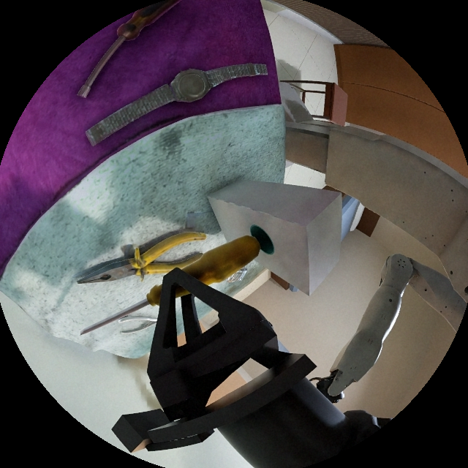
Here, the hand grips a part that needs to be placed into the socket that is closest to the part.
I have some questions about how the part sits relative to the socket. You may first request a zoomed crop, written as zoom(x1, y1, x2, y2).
zoom(170, 210, 300, 340)
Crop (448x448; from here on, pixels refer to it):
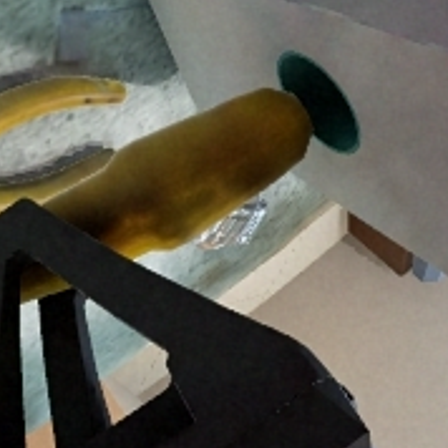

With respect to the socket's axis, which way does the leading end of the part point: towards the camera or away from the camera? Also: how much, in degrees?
Towards, 11°

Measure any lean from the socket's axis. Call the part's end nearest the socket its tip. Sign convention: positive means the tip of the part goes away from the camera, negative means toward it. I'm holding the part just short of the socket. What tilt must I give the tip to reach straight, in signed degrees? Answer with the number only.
11

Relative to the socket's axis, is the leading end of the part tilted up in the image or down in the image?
Down

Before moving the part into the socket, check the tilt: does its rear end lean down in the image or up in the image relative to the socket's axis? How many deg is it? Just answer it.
Up, 6°
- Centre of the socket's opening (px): [316, 104]
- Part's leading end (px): [302, 112]
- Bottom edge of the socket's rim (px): [350, 149]
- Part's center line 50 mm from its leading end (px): [111, 218]
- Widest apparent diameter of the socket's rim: 113 px
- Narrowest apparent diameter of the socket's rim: 49 px
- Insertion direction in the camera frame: [0.79, -0.52, 0.32]
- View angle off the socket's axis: 65°
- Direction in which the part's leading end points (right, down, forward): [0.87, -0.48, 0.12]
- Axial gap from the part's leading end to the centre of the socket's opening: 4 mm
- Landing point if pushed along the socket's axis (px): [315, 102]
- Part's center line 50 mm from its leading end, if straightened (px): [122, 240]
